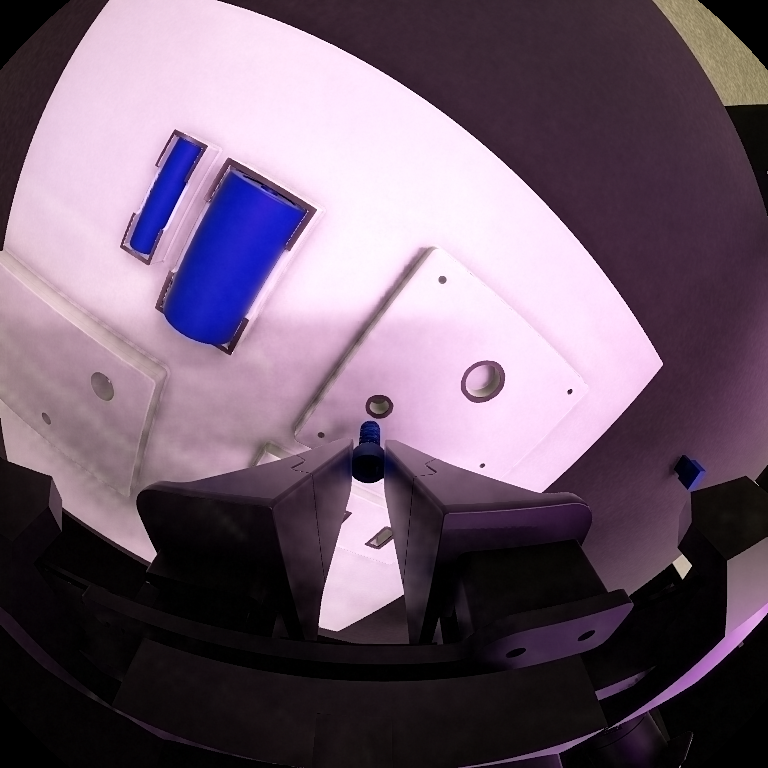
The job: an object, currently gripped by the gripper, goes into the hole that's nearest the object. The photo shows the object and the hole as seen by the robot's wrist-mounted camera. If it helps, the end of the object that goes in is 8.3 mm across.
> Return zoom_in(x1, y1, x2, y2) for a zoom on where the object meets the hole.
zoom_in(310, 360, 420, 470)
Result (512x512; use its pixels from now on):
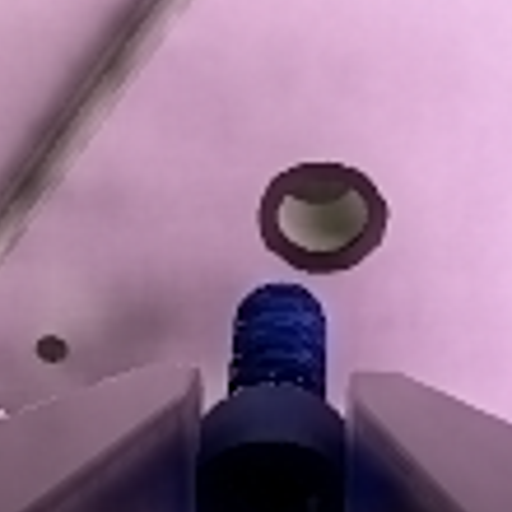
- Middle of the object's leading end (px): (281, 322)
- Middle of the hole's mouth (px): (322, 218)
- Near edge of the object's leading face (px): (278, 281)
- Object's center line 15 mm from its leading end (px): (275, 414)
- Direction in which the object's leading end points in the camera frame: [-0.01, -0.38, 0.92]
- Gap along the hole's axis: 15 mm
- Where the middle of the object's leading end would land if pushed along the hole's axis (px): (277, 231)
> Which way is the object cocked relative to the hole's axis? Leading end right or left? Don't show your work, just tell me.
Right
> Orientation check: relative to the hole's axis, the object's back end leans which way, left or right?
Left
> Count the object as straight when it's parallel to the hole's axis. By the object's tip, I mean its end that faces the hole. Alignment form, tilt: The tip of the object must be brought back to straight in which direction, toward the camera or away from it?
The tip must be brought back 6° toward the camera.
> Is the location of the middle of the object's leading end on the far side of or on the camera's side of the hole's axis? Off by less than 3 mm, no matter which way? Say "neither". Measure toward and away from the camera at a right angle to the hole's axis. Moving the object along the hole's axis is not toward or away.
neither
